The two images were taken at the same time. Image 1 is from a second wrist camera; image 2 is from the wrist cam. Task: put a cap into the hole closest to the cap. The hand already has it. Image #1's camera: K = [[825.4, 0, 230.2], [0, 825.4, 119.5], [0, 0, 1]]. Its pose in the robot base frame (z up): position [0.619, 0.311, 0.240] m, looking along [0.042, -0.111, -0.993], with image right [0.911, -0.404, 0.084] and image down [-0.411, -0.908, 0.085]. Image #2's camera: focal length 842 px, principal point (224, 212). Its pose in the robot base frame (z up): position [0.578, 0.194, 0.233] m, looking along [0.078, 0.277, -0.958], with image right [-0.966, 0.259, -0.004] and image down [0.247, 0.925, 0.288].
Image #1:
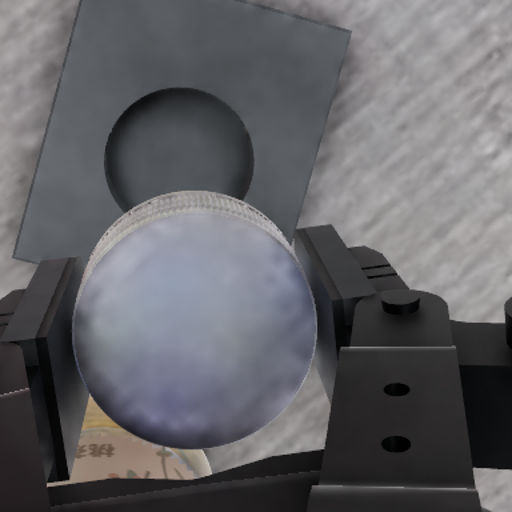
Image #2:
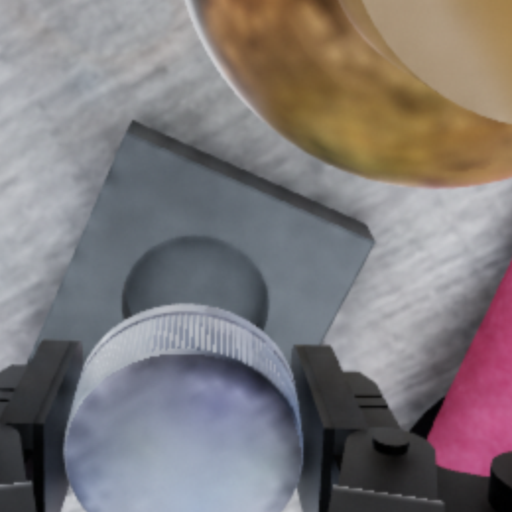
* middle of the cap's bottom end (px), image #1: (193, 300)
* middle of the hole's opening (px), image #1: (179, 162)
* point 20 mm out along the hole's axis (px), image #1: (181, 173)
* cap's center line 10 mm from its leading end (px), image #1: (194, 317)
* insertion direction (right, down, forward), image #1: [-0.08, -0.08, 0.99]
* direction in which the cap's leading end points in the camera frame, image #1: [-0.07, -0.07, 0.99]
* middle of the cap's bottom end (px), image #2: (187, 404)
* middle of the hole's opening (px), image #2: (195, 305)
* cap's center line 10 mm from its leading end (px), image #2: (185, 434)
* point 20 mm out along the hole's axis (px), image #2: (192, 336)
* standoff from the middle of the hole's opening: 78.9 mm
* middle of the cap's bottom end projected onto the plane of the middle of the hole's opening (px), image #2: (200, 257)
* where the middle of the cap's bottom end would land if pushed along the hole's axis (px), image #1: (182, 213)

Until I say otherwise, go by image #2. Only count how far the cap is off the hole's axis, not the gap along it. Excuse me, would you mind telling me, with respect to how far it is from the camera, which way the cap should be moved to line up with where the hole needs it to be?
Farther from the camera

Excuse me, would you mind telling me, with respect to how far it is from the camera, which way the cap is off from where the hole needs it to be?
Too near the camera

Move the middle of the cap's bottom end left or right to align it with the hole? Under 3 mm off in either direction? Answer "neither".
neither
